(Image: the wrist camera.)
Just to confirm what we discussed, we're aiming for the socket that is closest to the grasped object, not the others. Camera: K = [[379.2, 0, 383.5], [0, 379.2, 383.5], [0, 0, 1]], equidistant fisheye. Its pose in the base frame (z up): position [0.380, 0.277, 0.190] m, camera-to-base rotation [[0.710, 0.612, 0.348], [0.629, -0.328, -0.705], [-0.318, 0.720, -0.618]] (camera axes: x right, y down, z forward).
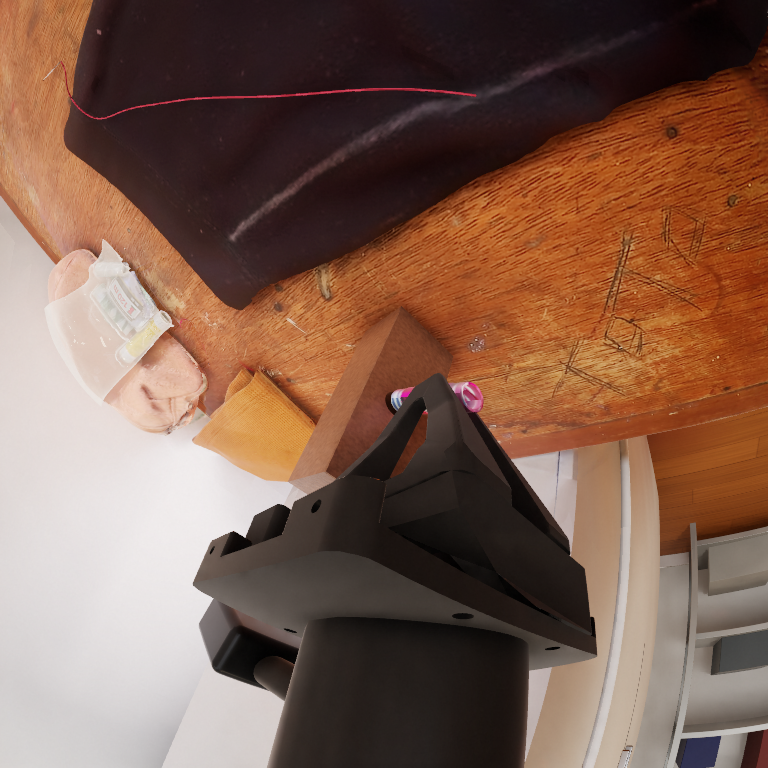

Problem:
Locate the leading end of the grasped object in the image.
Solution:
(401, 401)
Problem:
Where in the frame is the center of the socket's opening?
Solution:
(397, 404)
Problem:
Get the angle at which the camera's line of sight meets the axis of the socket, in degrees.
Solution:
45.6
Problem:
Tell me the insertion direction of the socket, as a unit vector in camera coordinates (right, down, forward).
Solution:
[-0.63, 0.33, 0.71]
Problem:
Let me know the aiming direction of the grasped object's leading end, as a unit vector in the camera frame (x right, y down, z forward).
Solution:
[-0.49, 0.07, 0.87]
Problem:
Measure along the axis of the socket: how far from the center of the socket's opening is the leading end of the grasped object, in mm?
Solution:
4 mm
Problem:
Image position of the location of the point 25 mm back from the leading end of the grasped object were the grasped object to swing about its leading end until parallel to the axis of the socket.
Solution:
(439, 384)
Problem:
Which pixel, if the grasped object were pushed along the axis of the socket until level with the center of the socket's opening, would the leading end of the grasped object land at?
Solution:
(396, 403)
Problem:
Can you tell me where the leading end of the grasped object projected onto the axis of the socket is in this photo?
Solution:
(402, 402)
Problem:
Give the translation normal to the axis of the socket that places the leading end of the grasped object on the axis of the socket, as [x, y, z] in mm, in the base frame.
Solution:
[0.8, 0.0, 0.0]
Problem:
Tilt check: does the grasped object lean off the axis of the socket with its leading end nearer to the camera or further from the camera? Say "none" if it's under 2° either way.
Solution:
Further
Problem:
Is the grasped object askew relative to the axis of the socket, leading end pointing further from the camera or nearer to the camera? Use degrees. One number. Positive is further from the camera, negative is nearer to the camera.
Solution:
16.0
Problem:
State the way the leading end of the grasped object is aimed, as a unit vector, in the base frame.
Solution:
[0.00, -0.94, -0.33]
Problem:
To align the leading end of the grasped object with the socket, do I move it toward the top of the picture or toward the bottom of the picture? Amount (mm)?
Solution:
1 mm down
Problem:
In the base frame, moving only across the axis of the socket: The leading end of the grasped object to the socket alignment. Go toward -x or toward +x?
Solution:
+x
